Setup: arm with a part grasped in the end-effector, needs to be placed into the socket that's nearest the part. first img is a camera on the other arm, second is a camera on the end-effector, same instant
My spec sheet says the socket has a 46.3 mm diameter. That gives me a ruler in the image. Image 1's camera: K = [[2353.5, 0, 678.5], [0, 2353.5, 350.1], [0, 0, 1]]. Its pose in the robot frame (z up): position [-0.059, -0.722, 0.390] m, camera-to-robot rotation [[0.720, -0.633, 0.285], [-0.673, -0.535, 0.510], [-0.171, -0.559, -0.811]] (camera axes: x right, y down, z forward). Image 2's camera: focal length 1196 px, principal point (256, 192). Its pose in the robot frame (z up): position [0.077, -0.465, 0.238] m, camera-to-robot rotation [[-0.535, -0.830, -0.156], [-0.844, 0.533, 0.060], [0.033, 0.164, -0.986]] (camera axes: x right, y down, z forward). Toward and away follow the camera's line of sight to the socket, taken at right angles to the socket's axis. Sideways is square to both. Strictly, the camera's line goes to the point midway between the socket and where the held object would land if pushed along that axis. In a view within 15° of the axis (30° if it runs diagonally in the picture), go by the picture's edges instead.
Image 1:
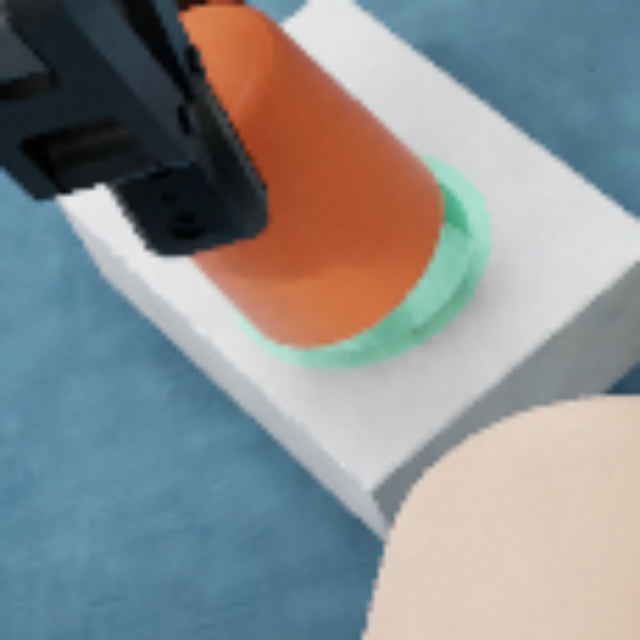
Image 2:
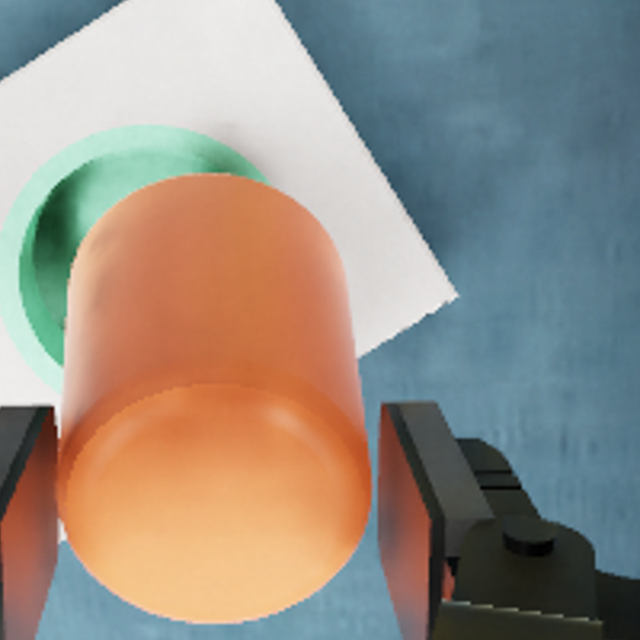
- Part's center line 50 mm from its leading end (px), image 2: (204, 495)
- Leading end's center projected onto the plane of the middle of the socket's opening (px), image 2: (209, 275)
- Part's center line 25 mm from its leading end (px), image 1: (269, 175)
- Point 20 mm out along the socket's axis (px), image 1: (329, 195)
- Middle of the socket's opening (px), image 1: (358, 256)
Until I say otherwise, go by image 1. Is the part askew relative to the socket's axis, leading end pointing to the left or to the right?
Right
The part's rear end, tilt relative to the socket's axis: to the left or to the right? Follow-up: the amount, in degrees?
Left, 14 deg
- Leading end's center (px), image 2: (208, 299)
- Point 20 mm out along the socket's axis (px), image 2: (142, 305)
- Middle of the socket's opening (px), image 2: (149, 276)
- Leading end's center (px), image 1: (340, 245)
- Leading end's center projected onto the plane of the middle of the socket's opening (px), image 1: (365, 297)
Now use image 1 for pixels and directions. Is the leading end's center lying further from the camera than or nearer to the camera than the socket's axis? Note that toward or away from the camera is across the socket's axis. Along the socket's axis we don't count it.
Nearer
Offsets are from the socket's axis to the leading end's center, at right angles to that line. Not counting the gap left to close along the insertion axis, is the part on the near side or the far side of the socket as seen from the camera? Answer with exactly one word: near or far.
near
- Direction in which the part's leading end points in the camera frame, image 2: [-0.03, -0.41, 0.91]
